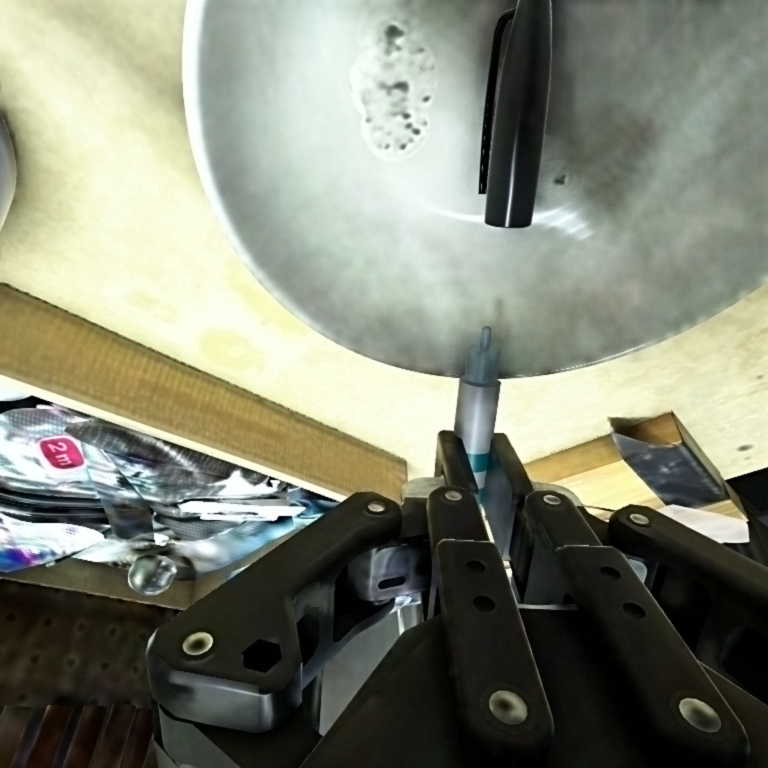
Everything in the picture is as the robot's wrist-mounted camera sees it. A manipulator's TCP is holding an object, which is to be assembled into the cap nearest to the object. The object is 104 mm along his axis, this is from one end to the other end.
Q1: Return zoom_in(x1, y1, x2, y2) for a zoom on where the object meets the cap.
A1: zoom_in(340, 90, 640, 390)
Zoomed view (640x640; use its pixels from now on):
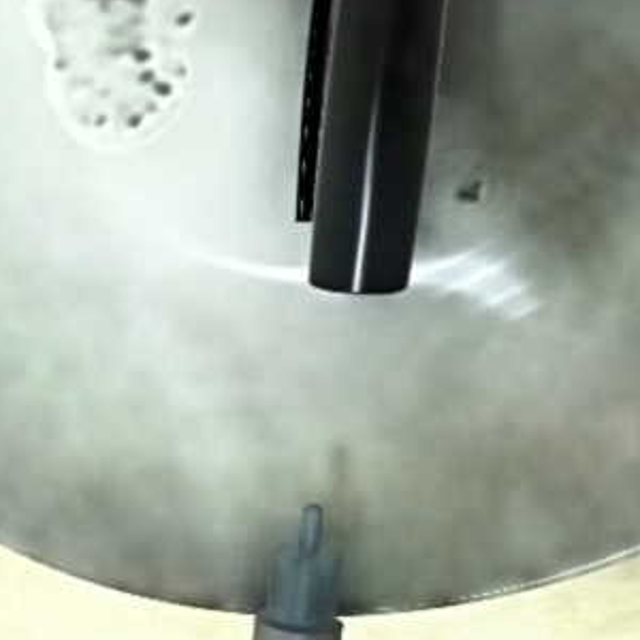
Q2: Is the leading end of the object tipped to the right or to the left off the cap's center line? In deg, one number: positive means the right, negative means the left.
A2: 1
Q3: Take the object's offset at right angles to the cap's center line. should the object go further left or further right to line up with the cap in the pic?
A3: further right
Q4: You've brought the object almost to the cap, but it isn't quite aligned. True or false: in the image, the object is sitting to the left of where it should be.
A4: True
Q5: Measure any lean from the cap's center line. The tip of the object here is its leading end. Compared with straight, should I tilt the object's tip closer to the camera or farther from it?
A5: Closer to the camera.
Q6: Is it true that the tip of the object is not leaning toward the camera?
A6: Yes
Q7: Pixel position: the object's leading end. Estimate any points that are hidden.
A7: [313, 503]
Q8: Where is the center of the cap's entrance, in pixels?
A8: [357, 285]
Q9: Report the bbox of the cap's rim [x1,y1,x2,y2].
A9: [313, 278, 401, 293]
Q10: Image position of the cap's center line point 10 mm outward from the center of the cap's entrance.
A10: [347, 365]
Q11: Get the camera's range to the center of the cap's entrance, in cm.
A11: 14.9 cm
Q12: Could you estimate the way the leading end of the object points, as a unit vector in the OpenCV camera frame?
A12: [0.06, -0.95, -0.32]
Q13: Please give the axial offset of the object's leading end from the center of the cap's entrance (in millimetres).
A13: 28.3 mm
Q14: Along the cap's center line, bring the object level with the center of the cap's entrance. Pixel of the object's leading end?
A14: [337, 287]
